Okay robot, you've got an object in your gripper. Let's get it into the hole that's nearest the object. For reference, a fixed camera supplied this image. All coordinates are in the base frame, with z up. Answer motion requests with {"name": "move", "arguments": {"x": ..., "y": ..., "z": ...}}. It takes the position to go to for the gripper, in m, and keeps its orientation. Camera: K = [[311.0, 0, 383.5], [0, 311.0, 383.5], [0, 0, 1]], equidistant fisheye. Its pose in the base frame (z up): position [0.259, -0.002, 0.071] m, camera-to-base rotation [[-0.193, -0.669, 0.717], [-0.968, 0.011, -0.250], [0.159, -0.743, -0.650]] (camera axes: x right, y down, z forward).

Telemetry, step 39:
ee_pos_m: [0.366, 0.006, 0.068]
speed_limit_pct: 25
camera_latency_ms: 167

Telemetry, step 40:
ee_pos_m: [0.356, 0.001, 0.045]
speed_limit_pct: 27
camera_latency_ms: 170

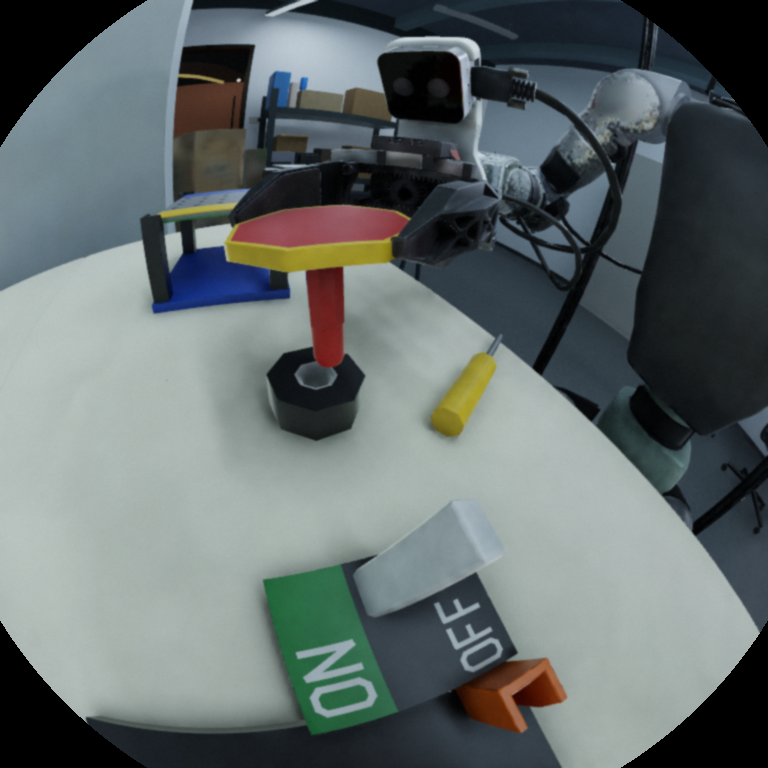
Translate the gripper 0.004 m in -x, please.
{"name": "move", "arguments": {"x": 0.352, "y": 0.001, "z": 0.045}}
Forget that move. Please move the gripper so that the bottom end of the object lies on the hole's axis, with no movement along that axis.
{"name": "move", "arguments": {"x": 0.363, "y": 0.006, "z": 0.045}}
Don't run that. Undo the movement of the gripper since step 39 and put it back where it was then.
{"name": "move", "arguments": {"x": 0.366, "y": 0.006, "z": 0.068}}
